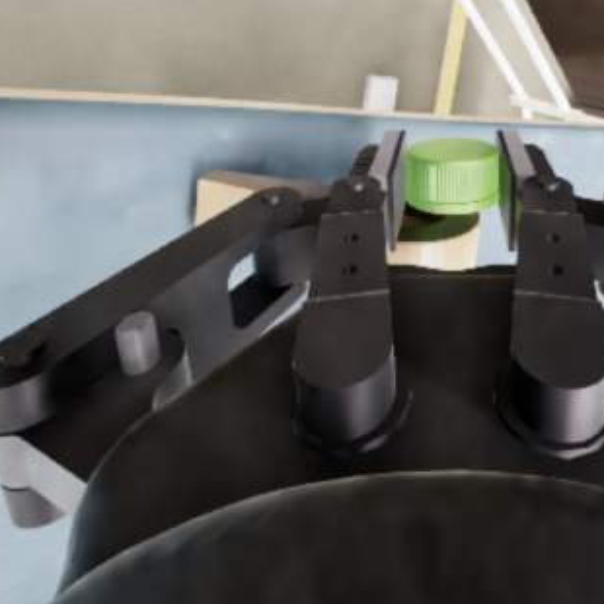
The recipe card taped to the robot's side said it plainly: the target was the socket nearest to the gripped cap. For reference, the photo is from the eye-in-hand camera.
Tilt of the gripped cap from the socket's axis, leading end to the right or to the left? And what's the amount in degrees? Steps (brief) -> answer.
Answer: Leading end at (452, 196)
10 mm back along its center line: (452, 165)
If it were straight, that would be at (456, 165)
The difference has a component of 4.0 px to the left
At about 3.13 px/mm, that's 4.0 / 3.13 = 1.3 mm
Its back end leans asin(1.3 / 10) = 7° that way, so its leading end points to the right
Final answer: 7 deg right
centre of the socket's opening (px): (401, 205)
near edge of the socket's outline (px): (396, 225)
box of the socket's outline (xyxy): [353, 188, 449, 226]
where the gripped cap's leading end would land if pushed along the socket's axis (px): (450, 211)
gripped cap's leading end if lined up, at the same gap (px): (403, 190)
